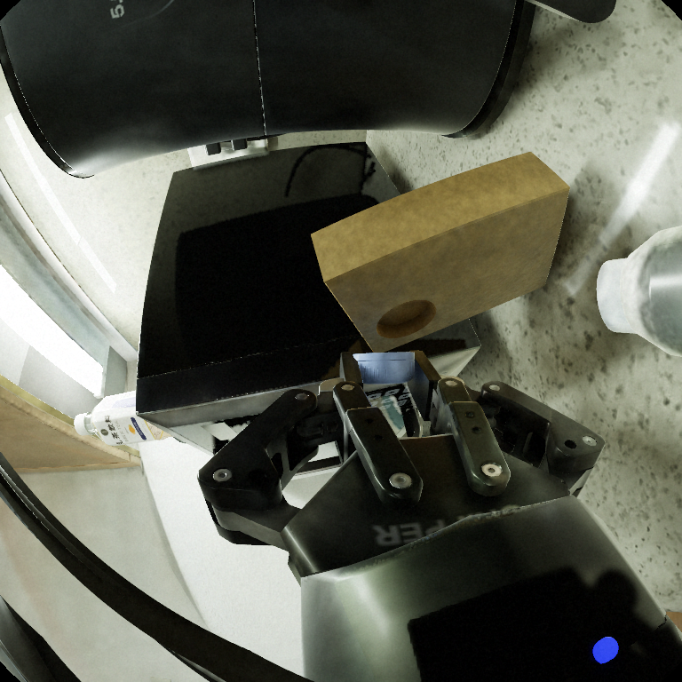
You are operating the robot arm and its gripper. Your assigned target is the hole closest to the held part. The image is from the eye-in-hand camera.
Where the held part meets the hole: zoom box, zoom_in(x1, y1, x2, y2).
zoom_in(250, 240, 480, 470)
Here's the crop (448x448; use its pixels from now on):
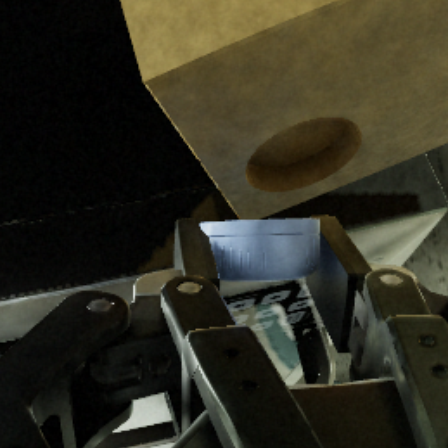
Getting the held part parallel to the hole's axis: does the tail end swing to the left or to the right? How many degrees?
Right, 19°
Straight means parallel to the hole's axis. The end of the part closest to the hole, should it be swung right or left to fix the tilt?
It should be swung left.
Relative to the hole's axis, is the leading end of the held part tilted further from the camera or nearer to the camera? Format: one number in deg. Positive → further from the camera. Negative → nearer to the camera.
-22
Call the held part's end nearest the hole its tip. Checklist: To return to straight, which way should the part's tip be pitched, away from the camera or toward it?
The tip should be pitched 22° away from the camera.
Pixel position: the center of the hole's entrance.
[304, 157]
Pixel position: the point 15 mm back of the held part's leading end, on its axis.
[260, 277]
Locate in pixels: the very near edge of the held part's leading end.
[245, 219]
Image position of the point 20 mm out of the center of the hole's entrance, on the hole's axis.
[329, 218]
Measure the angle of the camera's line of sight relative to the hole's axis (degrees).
61°
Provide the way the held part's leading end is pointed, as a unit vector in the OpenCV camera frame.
[-0.02, -1.00, 0.07]
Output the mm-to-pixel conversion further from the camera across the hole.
1.8
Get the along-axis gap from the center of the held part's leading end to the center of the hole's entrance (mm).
15 mm
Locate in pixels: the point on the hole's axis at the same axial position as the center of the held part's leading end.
[322, 201]
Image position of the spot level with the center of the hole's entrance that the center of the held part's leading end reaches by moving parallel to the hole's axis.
[243, 175]
